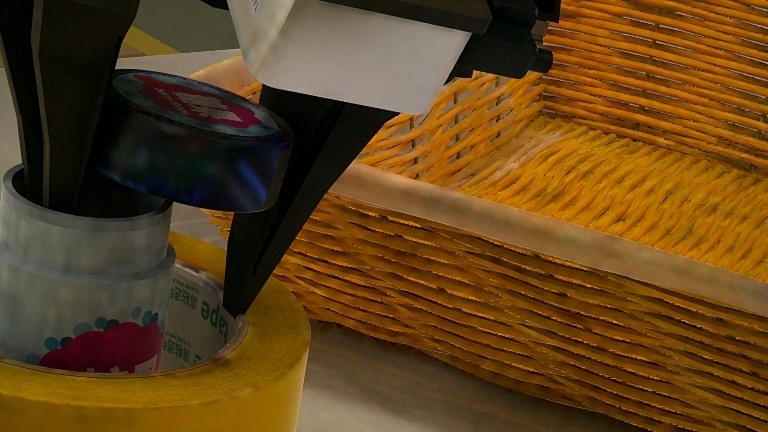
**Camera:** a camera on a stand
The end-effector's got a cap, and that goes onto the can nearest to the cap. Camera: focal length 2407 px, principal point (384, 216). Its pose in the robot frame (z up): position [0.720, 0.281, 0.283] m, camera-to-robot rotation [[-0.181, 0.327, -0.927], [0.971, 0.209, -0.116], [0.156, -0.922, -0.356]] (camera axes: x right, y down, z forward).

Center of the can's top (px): (88, 188)
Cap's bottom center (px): (175, 172)
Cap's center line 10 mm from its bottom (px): (187, 132)
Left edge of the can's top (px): (1, 177)
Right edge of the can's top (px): (174, 199)
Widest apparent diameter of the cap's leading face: 209 px
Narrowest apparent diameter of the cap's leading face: 58 px
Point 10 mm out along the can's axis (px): (93, 148)
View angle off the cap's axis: 74°
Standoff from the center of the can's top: 4.6 mm
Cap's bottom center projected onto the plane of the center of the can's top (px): (173, 190)
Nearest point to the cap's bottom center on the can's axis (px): (90, 170)

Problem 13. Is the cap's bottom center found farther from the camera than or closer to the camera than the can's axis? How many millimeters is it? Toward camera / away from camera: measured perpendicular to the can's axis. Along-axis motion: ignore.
6.0 mm farther

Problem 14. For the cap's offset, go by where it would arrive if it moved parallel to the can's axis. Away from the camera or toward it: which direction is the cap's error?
Away from the camera.

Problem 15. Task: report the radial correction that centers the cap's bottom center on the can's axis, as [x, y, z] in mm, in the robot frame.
[10.5, -17.7, 0.0]

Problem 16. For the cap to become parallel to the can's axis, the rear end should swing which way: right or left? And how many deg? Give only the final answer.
8° left

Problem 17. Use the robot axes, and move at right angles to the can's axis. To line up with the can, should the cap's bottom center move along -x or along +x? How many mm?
10.5 mm +x

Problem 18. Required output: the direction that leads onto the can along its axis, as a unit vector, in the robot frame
[0.00, 0.00, -1.00]

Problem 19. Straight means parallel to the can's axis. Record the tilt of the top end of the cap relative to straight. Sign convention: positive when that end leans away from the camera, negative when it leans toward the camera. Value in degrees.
4°

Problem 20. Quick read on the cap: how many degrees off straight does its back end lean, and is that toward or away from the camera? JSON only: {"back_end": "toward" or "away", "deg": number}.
{"back_end": "away", "deg": 4}

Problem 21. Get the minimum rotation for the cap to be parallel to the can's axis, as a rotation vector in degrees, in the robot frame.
[7, 6, 0]
